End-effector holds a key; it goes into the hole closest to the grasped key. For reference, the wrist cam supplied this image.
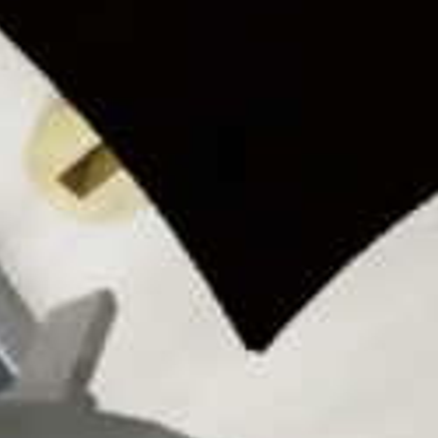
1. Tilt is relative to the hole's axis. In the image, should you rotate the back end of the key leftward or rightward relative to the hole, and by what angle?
Rightward, 10°
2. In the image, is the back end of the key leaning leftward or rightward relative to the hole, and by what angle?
Leftward, 10°
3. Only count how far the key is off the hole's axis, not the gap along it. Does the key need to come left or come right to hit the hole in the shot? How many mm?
Left, 3.2 mm
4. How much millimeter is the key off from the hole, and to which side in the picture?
3.2 mm to the right
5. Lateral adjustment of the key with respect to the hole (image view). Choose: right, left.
Left
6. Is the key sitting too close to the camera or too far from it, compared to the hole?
Too close
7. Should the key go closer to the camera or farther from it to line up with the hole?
Farther
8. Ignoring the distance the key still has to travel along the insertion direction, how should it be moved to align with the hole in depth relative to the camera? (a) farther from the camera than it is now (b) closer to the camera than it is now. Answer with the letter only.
a
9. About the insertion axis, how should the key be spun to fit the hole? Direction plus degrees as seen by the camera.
CCW 8°
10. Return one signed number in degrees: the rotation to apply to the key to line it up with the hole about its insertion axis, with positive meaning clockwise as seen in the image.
-8
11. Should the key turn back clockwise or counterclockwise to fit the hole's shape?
counterclockwise
